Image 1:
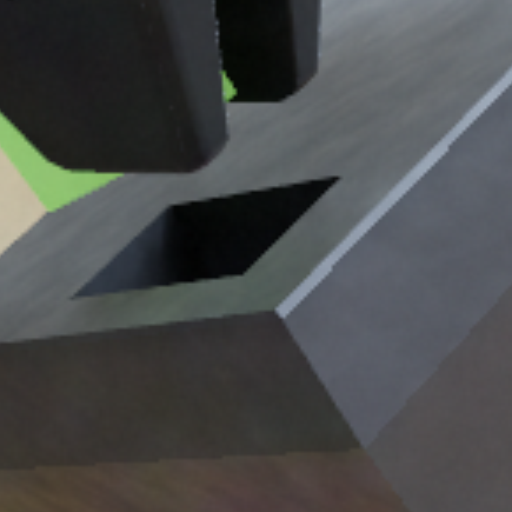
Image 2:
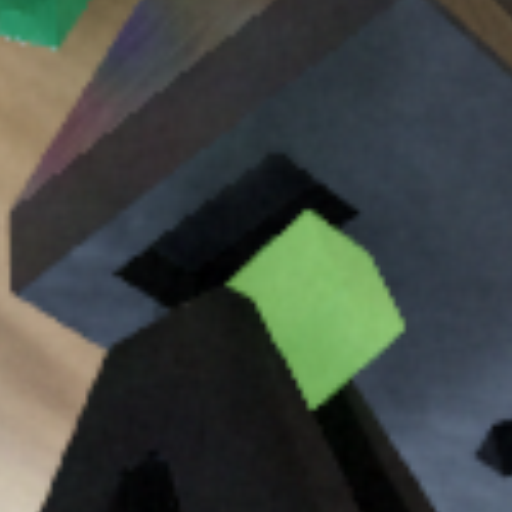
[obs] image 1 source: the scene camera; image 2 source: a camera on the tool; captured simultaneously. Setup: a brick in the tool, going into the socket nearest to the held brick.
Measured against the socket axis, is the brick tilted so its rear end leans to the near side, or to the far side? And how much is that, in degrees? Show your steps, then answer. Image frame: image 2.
Leading end at x=269, y=294
10 mm back along its center line: x=303, y=375
If it were straight, that would be at x=285, y=385
The difference has a component of 5.9 px to the near side
At about 8.14 px/mm, that's 5.9 / 8.14 = 0.7 mm
Its rear end leans asin(0.7 / 10) = 4° that way, so its leading end points to the far side
Final answer: 4° to the near side
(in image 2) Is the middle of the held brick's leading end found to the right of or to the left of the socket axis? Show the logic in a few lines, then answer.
Leading end at x=269, y=294, socket at x=236, y=243
Gap along the axis ≈ 6.8 mm
Pushed straight in, it lands at x=258, y=237
Its miss has a component of 23.4 px right
Scale that way ≈ 11.69 px/mm
Offset = 23.4 / 11.69 = 2.0 mm
Final answer: Right
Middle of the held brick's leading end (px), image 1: x=144, y=150
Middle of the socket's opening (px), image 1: x=203, y=238
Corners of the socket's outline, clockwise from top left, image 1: x=69, y=299, x=168, y=205, x=343, y=175, x=242, y=275
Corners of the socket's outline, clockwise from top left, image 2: x=112, y=273, x=277, y=149, x=360, y=213, x=199, y=329
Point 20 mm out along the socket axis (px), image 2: x=265, y=423
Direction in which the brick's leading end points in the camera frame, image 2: [-0.31, -0.63, 0.71]
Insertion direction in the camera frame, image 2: [-0.16, -0.71, 0.68]
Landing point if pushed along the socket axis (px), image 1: x=196, y=232
